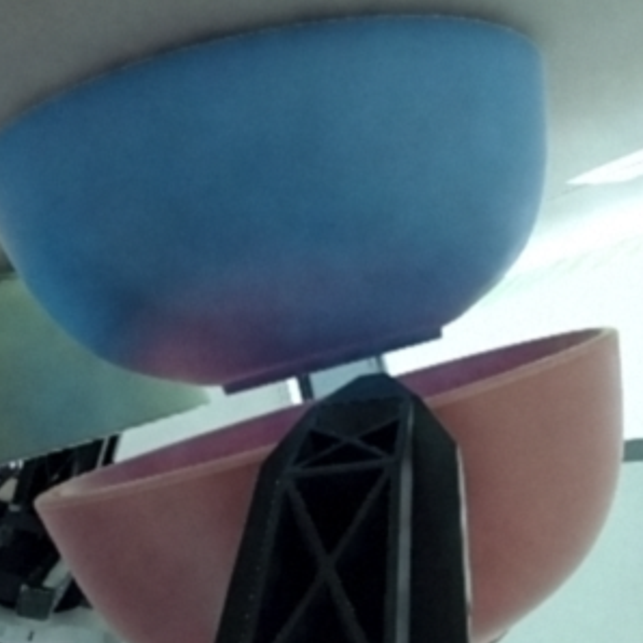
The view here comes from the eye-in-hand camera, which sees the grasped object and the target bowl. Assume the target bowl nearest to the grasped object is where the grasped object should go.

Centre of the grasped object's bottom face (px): (340, 401)
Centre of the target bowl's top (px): (336, 367)
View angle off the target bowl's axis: 90 degrees
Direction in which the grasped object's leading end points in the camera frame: [-0.27, -0.96, 0.04]
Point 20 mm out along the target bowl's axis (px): (357, 448)
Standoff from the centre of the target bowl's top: 8.2 mm
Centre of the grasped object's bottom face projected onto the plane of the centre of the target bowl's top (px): (332, 368)
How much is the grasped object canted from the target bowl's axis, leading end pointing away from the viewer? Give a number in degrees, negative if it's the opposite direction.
-1
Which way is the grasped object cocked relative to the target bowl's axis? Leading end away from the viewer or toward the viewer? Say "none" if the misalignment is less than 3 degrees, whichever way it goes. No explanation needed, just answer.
none
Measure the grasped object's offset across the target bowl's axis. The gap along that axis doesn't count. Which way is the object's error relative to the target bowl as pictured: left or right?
Left
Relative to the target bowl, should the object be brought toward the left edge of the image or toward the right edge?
It should be brought toward the right edge.
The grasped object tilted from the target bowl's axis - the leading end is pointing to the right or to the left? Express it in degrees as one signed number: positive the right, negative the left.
-1
